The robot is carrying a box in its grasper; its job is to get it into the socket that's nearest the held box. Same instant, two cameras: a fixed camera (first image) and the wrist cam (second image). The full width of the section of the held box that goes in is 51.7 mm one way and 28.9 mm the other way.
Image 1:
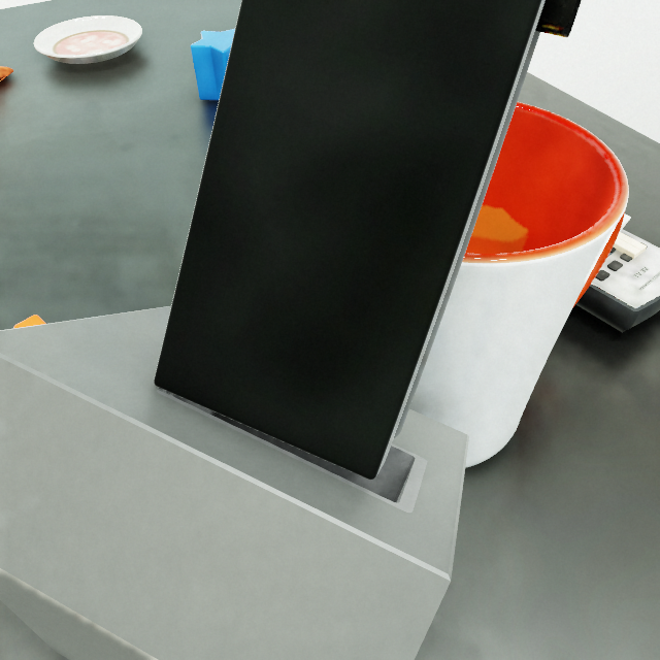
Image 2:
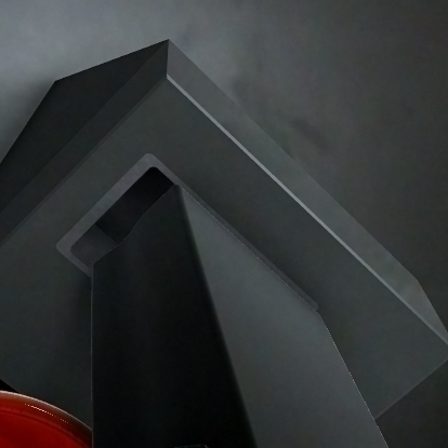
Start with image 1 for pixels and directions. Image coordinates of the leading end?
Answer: (282, 412)
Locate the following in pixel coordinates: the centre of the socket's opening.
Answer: (301, 428)
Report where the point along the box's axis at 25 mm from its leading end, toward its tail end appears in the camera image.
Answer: (312, 309)
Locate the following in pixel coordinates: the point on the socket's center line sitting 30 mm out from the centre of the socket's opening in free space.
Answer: (348, 306)
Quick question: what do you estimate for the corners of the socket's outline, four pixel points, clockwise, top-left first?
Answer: (169, 394), (227, 370), (416, 457), (398, 504)
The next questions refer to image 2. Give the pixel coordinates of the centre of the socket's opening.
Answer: (189, 277)
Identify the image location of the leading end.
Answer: (209, 290)
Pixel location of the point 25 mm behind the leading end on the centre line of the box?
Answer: (223, 340)
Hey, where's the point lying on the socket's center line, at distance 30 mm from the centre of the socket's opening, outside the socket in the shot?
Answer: (191, 340)
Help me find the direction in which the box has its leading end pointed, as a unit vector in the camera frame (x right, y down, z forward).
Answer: [-0.14, -0.35, 0.93]
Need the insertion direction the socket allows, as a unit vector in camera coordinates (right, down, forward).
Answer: [-0.05, -0.37, 0.93]
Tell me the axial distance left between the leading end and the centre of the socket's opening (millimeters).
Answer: 2 mm
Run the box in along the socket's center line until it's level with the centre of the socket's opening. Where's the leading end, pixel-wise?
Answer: (208, 287)
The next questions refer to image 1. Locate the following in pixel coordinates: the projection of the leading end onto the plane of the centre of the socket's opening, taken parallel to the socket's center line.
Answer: (279, 420)
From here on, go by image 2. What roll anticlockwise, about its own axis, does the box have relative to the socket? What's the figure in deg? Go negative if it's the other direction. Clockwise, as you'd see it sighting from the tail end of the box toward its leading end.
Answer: -1
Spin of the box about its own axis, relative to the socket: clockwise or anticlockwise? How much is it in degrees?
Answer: clockwise, 1°
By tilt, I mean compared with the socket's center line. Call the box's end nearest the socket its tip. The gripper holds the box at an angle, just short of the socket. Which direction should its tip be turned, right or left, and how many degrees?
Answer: Right, 5 degrees
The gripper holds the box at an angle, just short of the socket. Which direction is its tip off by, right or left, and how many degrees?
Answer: Left, 5 degrees
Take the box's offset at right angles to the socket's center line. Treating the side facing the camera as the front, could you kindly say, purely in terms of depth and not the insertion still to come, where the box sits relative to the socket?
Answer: Behind it
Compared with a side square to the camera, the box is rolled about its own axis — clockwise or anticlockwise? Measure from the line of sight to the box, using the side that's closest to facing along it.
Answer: anticlockwise
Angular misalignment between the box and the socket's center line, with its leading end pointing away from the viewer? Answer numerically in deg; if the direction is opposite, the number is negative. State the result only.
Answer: 1
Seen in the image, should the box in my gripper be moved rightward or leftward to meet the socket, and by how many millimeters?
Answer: Leftward, 5 mm
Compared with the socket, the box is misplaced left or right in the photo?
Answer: Right
